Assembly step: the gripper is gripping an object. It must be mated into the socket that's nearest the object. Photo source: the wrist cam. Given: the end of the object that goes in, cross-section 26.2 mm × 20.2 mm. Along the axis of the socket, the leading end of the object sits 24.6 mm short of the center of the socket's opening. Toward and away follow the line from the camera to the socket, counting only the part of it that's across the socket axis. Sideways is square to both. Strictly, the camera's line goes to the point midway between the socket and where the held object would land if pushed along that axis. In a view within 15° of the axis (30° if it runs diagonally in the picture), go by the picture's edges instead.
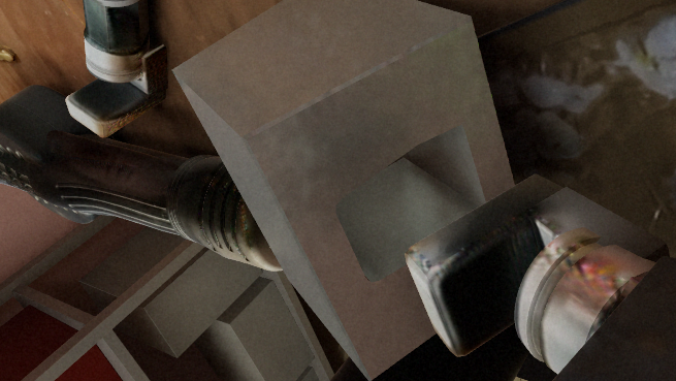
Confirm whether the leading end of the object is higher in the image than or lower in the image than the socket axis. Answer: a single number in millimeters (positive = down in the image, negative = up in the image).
-0.3
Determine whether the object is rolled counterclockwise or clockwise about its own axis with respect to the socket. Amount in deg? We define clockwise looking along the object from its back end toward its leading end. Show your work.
Across its leading end, its midline runs from (415, 291) to (541, 215)
Matched to the socket, that would run from (416, 293) to (541, 213)
So it's rolled about 2° clockwise
Answer: 2° clockwise
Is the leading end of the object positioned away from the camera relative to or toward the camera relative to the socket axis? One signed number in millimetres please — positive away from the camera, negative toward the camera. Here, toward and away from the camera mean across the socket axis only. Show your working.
Leading end at (481, 252), socket at (416, 206)
Gap along the axis ≈ 24.6 mm
Pushed straight in, it lands at (406, 196)
Its miss has a component of 13.4 px toward the camera
Scale that way ≈ 4.03 px/mm
Offset = 13.4 / 4.03 = 3.3 mm
Answer: -3.3
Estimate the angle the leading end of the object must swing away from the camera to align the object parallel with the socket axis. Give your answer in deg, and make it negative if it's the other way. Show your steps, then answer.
If it were straight, the object would be seen about 46° from end-on
It's seen about 41° from end-on
Its back end leans 46 - 41 = 5° toward the camera, so its leading end points away from the camera
Answer: -5
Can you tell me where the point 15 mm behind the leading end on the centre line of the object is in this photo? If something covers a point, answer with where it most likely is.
(534, 292)
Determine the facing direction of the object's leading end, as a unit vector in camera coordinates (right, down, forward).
[-0.50, -0.30, 0.81]
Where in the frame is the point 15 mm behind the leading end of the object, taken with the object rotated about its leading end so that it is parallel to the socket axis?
(540, 296)
